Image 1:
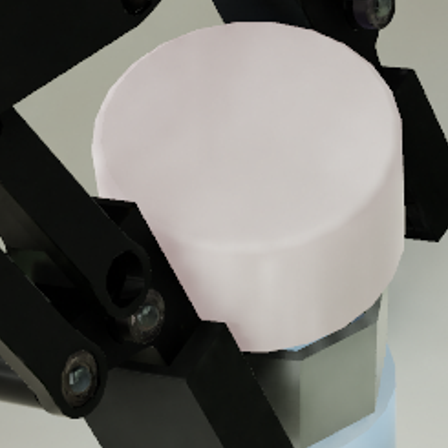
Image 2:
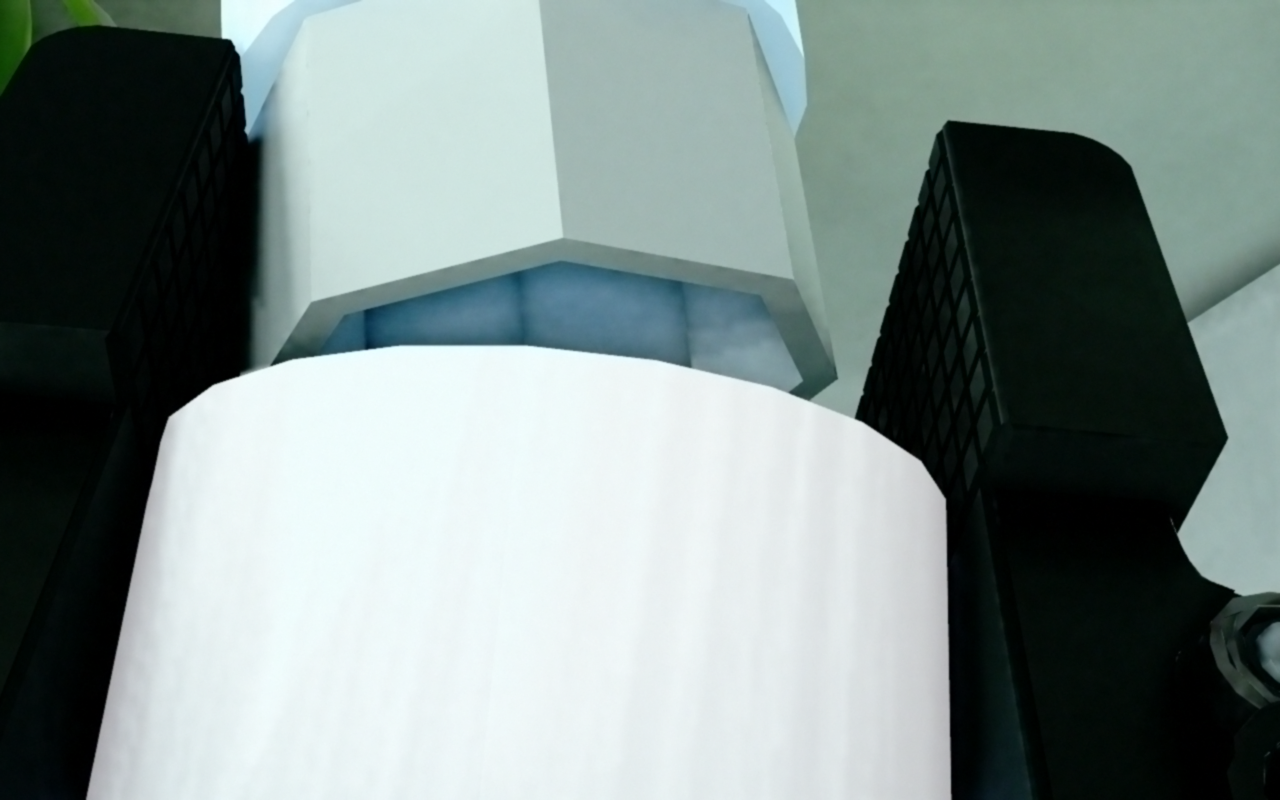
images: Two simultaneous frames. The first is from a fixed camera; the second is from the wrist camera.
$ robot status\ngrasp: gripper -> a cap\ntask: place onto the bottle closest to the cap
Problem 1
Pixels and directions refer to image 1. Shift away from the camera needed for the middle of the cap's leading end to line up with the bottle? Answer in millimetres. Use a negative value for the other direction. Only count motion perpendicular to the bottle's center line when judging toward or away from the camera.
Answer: -1

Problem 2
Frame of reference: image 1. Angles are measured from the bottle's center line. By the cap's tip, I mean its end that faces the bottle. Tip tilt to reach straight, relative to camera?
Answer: 9.7° toward the camera.

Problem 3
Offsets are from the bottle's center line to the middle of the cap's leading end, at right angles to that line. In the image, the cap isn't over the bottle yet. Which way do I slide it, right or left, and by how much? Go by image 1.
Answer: Right, 2 mm

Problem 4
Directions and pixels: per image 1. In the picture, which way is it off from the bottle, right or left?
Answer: left
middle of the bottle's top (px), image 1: (271, 278)
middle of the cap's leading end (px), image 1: (256, 232)
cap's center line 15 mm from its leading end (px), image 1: (247, 135)
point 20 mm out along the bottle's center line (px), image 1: (270, 126)
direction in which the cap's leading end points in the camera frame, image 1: [0.02, 0.67, 0.75]
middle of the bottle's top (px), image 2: (547, 395)
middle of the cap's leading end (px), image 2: (554, 510)
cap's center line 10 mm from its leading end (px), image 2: (530, 770)
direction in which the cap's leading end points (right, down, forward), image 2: [0.06, -0.92, 0.39]
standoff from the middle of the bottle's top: 6 mm
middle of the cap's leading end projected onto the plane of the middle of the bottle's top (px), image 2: (542, 378)
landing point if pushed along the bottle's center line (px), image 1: (256, 274)

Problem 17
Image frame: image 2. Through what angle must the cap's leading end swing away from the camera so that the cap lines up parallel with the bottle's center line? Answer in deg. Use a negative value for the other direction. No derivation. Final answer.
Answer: +1.9

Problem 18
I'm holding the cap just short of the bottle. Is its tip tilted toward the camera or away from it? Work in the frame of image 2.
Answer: Toward the camera.
